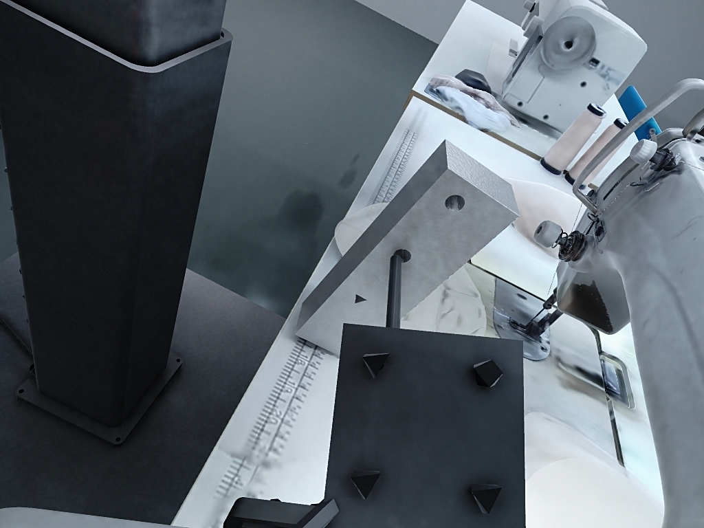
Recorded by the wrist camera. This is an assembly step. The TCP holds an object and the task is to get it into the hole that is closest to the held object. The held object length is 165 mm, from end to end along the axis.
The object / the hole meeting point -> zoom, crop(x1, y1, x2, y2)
crop(340, 220, 440, 320)
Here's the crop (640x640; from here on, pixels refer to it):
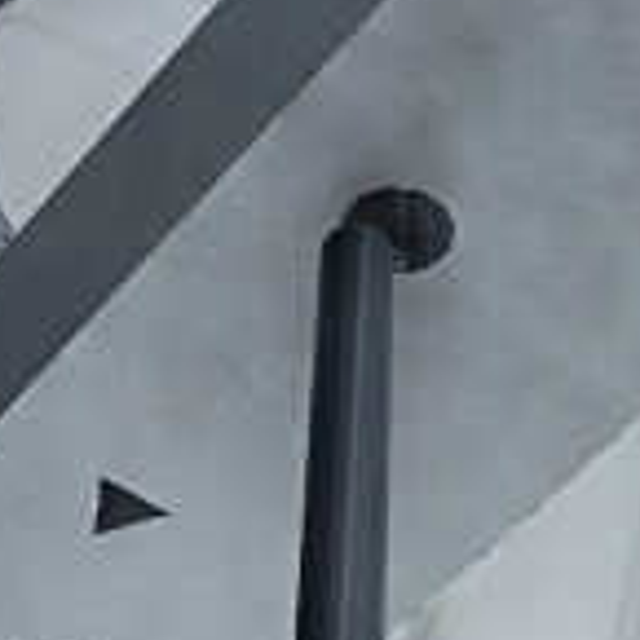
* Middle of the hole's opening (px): (397, 231)
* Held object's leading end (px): (356, 255)
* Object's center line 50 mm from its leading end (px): (344, 564)
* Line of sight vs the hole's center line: 40°
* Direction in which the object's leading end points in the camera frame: [0.10, -0.50, 0.86]
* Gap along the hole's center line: 3.4 mm
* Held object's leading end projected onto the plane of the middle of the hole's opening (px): (358, 232)
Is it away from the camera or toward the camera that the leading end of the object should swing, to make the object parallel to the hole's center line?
Toward
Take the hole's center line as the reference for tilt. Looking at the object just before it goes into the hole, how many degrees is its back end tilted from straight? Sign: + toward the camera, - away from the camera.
+11°
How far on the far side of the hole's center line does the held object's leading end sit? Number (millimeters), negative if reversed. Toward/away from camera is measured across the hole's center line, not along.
0.4
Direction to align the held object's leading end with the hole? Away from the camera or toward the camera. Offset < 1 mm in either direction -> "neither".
neither
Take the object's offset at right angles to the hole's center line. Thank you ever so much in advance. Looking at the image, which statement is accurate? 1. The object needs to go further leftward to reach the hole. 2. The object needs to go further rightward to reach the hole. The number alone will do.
2
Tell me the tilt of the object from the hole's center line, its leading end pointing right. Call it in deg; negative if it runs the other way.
-1
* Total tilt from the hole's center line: 11°
